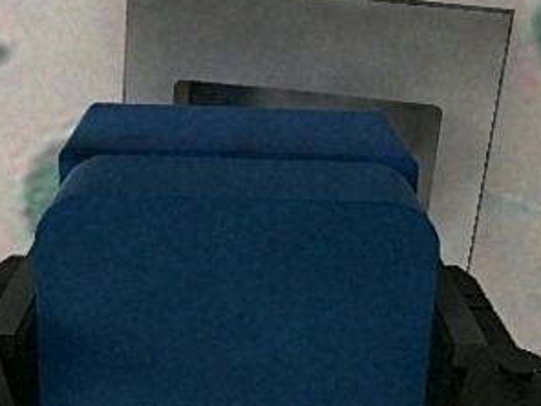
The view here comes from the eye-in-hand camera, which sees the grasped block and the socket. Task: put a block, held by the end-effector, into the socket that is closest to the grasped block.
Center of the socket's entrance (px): [295, 214]
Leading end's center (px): [234, 240]
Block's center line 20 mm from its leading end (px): [233, 286]
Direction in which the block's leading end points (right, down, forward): [-0.02, -0.22, 0.97]
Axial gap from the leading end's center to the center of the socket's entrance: 21 mm
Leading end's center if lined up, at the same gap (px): [295, 255]
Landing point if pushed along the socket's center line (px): [241, 201]
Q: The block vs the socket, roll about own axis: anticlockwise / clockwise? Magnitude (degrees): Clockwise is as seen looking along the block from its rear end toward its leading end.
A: Anticlockwise, 3 degrees
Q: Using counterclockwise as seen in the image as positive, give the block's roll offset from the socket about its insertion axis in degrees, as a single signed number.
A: 3
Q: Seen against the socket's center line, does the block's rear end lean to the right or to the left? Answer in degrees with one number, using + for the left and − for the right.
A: -4
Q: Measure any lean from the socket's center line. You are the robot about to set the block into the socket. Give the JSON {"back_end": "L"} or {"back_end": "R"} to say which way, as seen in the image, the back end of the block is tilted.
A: {"back_end": "R"}
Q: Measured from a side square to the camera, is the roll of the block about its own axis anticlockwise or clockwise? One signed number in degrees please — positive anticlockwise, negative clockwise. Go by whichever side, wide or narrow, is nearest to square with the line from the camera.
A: -1
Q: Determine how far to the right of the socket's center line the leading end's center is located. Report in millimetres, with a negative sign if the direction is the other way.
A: -14
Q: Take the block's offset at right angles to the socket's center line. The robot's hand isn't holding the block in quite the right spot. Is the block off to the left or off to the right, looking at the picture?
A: It's off to the left.
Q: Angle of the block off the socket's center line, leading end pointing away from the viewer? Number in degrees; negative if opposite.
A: 1
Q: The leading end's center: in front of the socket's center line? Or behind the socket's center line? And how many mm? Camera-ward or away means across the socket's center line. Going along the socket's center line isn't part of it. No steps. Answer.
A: In front, 2 mm
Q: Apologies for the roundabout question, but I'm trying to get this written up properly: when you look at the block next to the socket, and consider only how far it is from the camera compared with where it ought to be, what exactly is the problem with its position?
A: It's too close to the camera
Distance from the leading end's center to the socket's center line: 14 mm
